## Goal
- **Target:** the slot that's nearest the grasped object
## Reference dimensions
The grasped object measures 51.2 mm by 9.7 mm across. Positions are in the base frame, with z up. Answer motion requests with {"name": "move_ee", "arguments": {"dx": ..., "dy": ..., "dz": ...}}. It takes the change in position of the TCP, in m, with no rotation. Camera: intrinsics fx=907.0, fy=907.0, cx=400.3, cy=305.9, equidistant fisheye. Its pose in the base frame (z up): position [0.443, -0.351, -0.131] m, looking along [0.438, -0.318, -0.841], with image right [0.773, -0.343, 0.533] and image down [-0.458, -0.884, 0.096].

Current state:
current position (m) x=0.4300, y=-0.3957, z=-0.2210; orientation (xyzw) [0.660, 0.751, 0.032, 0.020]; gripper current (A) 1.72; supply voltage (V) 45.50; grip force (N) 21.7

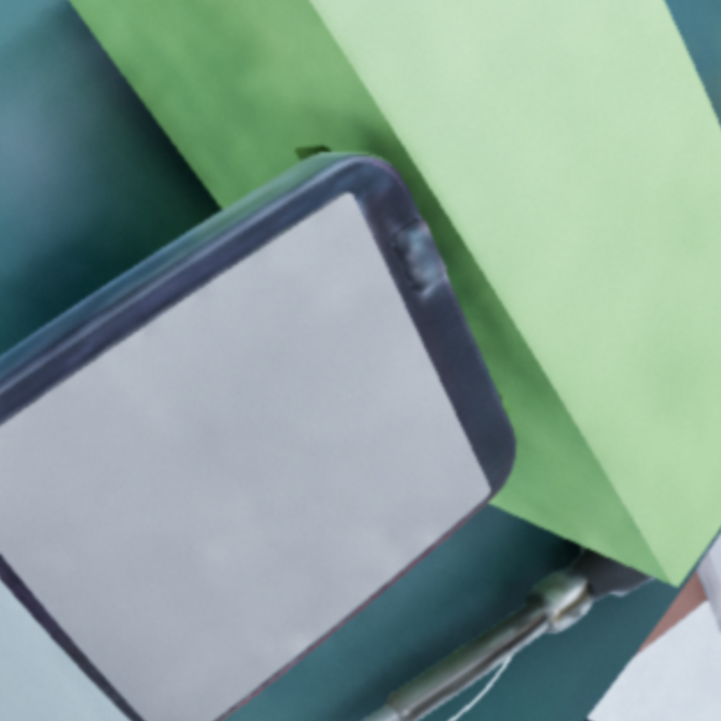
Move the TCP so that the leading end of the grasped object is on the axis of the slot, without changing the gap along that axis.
{"name": "move_ee", "arguments": {"dx": 0.0007, "dy": -0.0027, "dz": -0.0161}}
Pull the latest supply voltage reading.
45.50 V
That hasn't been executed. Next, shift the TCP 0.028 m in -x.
{"name": "move_ee", "arguments": {"dx": -0.0280, "dy": 0.0000, "dz": 0.0000}}
